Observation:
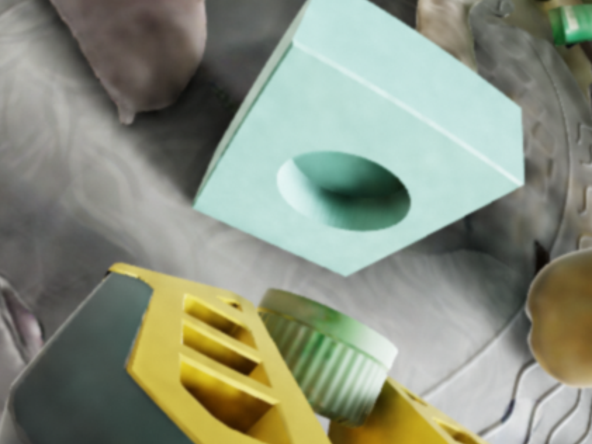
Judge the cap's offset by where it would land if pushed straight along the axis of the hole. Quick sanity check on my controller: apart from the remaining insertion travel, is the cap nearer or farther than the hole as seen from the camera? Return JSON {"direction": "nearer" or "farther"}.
{"direction": "farther"}
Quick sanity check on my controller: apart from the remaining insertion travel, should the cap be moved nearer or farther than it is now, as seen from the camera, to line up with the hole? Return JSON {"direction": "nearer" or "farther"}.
{"direction": "nearer"}
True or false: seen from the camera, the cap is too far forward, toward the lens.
False
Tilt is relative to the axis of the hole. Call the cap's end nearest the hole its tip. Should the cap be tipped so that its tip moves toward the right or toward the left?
Its tip should move toward the left.
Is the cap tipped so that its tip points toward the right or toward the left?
Its tip points toward the right.
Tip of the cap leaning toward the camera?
Yes
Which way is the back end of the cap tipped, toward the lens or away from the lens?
Away from the lens
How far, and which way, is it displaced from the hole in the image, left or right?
3.8 mm right
